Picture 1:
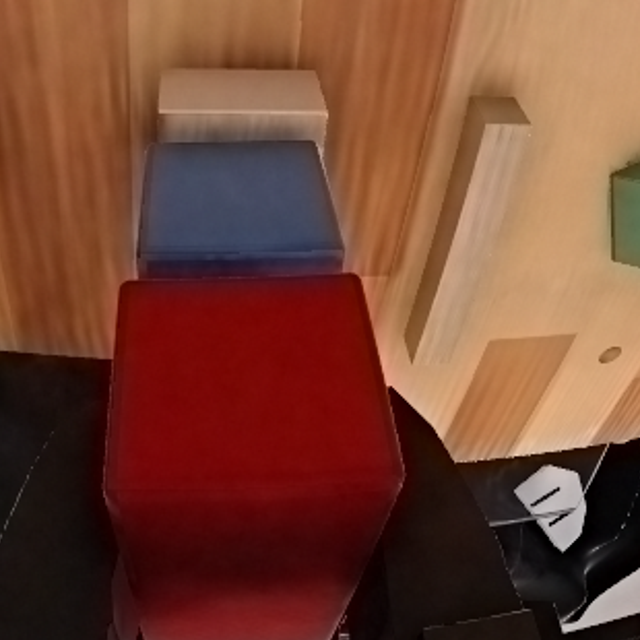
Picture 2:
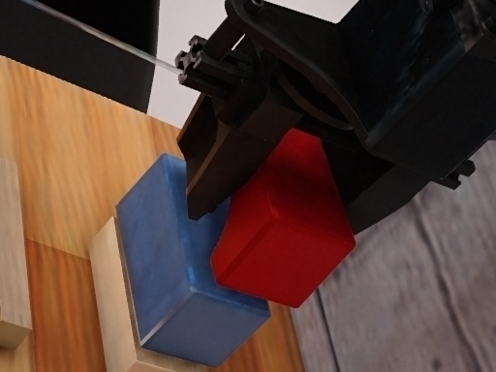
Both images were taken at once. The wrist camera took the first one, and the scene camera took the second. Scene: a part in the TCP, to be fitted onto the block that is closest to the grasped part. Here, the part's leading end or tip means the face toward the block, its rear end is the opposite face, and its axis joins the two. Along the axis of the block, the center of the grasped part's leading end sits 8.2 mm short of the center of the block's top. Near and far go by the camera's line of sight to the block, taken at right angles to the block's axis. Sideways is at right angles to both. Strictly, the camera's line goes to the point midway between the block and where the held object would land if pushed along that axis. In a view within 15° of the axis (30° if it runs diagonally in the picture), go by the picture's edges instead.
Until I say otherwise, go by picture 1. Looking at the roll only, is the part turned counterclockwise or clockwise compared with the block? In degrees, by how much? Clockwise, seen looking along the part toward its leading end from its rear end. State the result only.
1° counterclockwise
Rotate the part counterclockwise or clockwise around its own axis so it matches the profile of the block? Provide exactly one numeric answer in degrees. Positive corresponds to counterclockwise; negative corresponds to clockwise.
-1
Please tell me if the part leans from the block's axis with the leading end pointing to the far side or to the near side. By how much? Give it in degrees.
1° to the near side
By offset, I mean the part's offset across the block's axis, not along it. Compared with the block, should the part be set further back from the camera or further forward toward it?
Further back
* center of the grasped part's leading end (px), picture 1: [235, 411]
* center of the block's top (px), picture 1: [234, 383]
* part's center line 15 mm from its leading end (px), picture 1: [240, 498]
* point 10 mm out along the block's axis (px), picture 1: [236, 434]
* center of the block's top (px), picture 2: [217, 231]
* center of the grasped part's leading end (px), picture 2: [235, 223]
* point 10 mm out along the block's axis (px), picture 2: [236, 210]
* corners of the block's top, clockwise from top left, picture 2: [161, 148], [239, 177], [276, 318], [193, 292]
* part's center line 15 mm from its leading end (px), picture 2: [264, 190]
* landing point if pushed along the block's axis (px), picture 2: [220, 240]
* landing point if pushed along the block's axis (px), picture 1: [233, 369]
